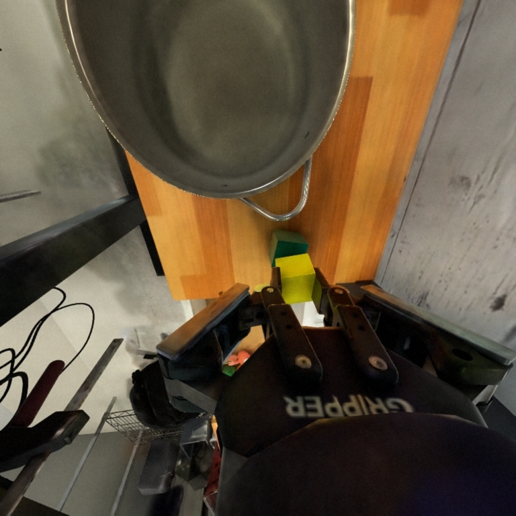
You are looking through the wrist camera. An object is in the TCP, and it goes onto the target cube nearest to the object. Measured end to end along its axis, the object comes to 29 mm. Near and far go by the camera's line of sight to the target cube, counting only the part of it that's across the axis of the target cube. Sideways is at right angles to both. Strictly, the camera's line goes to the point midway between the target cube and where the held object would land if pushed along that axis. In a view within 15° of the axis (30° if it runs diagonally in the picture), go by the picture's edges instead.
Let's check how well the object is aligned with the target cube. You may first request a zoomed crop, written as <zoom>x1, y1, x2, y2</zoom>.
<zoom>230, 220, 330, 320</zoom>
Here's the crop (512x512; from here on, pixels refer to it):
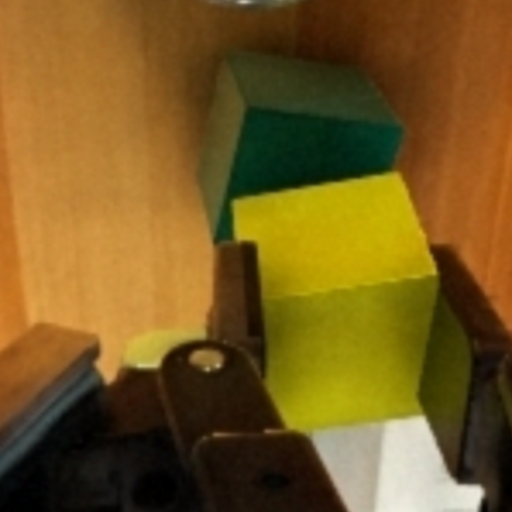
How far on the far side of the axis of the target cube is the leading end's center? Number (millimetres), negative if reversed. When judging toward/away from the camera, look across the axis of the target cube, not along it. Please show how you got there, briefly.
Leading end at (323, 250), target cube at (307, 190)
Gap along the axis ≈ 7.6 mm
Pushed straight on, it lands at (314, 229)
Its miss has a component of 38.9 px to the far side
Scale that way ≈ 4.6 px/mm
Offset = 38.9 / 4.6 = 8.5 mm
Answer: 8.5
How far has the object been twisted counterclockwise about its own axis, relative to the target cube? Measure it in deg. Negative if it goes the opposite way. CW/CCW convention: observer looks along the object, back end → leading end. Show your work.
Across its leading end, its midline runs from (243, 263) to (405, 238)
Matched to the target cube, that would run from (244, 238) to (401, 263)
So it's rolled about 22° counterclockwise
Answer: 22
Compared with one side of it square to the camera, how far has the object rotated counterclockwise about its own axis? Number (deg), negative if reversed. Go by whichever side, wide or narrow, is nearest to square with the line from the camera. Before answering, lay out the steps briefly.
Across its leading end, its midline runs from (243, 263) to (405, 238)
Square to the camera, that would run from (244, 267) to (404, 233)
So it's rolled about 4° clockwise
Answer: -4
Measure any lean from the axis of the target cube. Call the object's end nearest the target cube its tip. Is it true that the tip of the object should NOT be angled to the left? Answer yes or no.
no
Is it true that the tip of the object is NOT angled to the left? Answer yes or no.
yes
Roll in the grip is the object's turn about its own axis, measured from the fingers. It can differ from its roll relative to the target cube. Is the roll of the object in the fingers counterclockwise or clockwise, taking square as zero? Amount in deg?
Counterclockwise, 12 degrees
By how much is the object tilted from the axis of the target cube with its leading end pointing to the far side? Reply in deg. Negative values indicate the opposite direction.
-1
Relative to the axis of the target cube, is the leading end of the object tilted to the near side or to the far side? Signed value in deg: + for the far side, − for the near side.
-1
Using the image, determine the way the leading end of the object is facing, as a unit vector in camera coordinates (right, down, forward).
[0.02, -0.54, 0.84]
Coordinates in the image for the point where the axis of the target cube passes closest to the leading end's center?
(316, 210)
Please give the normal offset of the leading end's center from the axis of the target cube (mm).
8.6 mm
